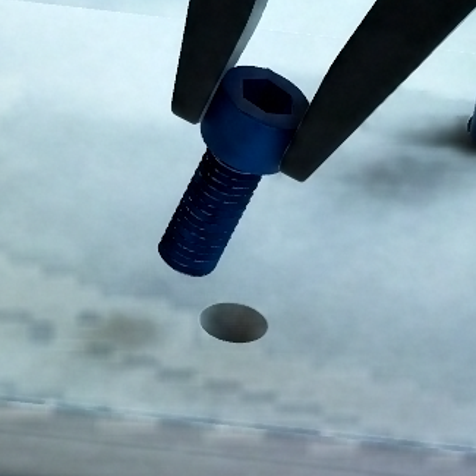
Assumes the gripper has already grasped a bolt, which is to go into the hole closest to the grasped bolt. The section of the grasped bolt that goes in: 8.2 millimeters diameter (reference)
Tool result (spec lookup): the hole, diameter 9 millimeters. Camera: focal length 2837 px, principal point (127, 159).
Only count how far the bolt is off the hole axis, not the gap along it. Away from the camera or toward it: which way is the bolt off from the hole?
away
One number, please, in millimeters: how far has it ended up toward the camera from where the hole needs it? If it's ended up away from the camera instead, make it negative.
-1.7 mm
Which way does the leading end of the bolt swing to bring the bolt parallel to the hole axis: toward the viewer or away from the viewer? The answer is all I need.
Toward
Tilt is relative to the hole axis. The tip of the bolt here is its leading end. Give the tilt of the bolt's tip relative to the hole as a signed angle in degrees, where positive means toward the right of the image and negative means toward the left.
-15°
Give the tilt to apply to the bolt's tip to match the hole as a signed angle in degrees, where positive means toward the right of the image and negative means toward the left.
+15°
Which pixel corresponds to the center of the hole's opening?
(233, 322)
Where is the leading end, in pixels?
(185, 258)
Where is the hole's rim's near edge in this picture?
(230, 341)
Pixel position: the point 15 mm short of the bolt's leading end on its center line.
(228, 175)
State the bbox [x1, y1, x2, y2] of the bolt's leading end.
[157, 237, 214, 279]
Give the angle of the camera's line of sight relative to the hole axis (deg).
55
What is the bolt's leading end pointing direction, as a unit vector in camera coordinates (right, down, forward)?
[-0.36, 0.74, 0.57]
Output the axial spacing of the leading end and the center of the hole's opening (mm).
7.8
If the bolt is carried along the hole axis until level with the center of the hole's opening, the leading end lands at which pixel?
(178, 306)
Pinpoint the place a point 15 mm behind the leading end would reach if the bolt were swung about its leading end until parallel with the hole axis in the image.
(199, 163)
